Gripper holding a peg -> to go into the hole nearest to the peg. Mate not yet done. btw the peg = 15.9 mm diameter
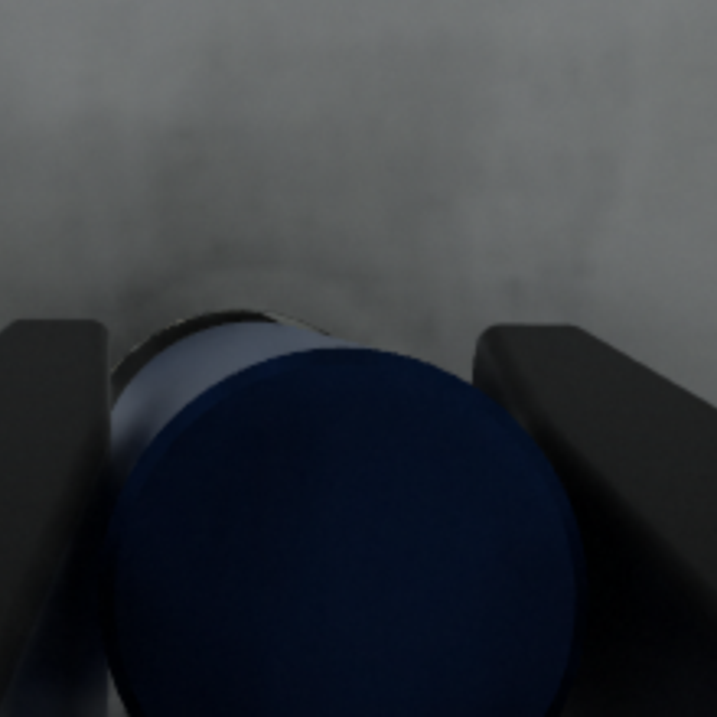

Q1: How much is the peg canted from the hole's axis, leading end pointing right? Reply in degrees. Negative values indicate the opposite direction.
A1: 7

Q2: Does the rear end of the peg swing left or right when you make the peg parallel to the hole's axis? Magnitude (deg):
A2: right, 7°

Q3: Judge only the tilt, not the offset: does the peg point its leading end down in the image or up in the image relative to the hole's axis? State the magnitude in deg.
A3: down, 2°

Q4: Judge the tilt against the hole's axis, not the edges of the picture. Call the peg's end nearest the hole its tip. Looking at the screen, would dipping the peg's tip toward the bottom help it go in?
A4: No
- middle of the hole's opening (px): [240, 480]
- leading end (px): [253, 480]
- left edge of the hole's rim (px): [72, 483]
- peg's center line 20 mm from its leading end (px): [281, 515]
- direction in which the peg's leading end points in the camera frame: [-0.03, 0.10, 0.99]
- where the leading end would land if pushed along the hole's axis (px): [246, 475]
